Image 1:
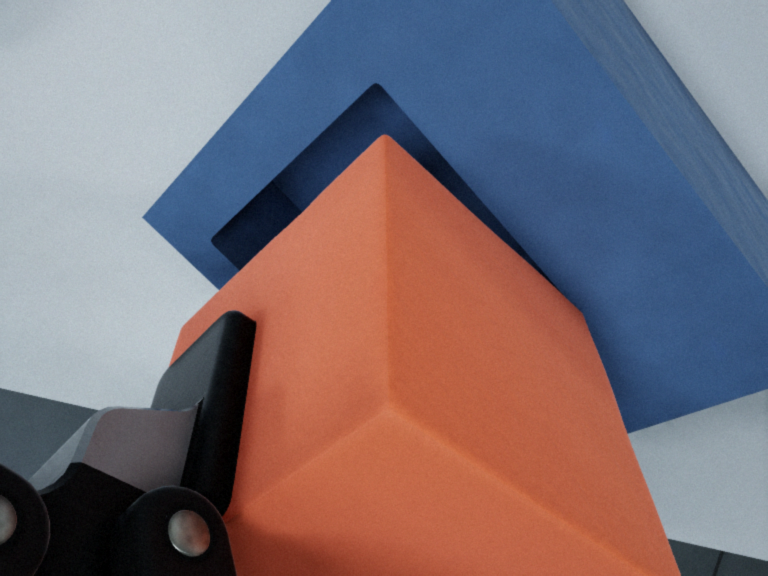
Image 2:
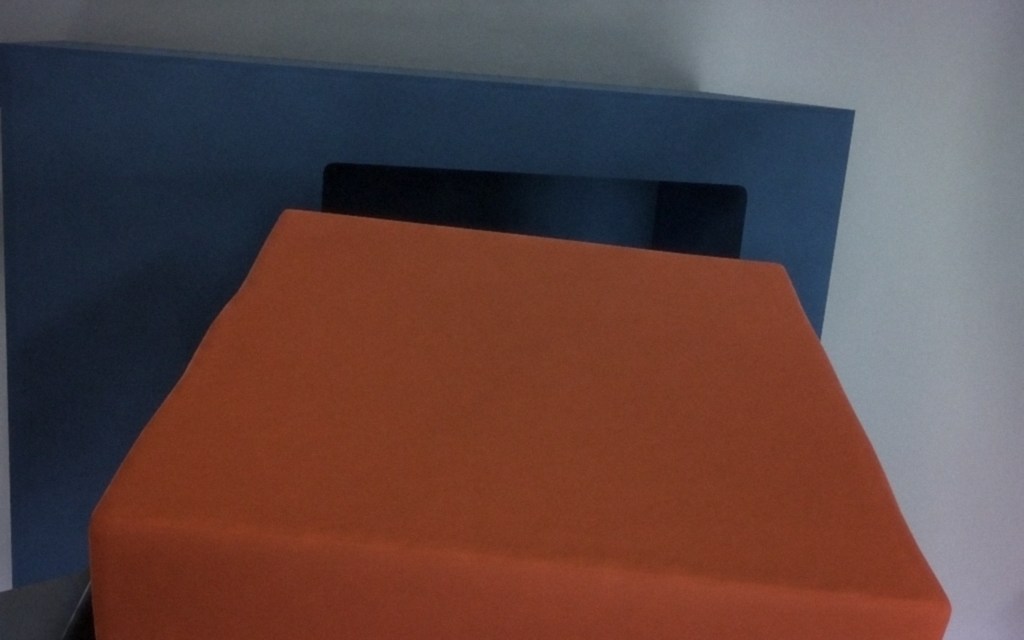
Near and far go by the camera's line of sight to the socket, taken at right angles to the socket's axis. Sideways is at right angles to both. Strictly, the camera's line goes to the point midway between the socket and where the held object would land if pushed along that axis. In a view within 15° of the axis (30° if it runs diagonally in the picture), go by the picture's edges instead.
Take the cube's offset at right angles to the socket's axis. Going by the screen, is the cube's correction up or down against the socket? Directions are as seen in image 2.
The correction is up on the screen.

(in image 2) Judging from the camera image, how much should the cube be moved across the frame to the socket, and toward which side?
6.4 mm toward the right

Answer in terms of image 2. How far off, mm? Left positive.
6.4 mm

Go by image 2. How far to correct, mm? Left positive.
-6.4 mm

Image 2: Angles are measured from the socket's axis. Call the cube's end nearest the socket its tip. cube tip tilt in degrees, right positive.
16

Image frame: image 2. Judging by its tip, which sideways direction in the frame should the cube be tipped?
Left

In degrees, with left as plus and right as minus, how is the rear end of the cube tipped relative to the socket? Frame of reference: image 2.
+16°

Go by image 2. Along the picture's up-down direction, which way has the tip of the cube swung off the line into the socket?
Upward

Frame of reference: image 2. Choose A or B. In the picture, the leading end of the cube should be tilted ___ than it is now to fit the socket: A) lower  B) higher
A

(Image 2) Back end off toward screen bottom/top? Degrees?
Toward screen bottom, 12°
